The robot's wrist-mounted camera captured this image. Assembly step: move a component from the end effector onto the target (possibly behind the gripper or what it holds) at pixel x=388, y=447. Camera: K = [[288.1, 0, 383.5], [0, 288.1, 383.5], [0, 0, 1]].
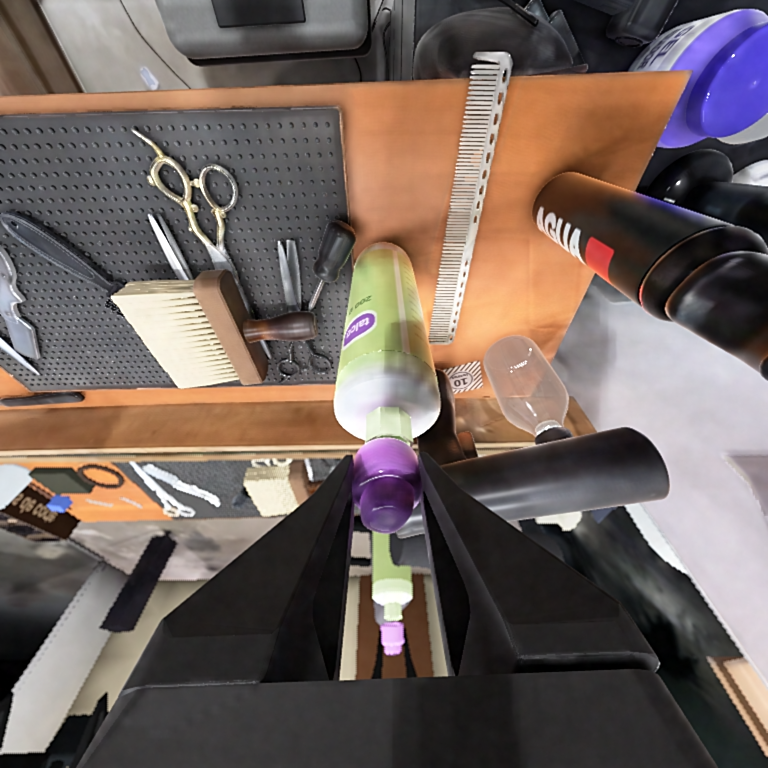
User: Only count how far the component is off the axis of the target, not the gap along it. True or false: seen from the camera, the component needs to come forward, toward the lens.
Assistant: True
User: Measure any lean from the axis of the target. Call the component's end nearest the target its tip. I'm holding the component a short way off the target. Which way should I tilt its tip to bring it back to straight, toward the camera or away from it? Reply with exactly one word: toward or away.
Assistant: toward
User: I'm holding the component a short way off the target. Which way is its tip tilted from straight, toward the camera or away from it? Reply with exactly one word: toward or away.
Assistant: away
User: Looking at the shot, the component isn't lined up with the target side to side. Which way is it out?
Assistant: Left
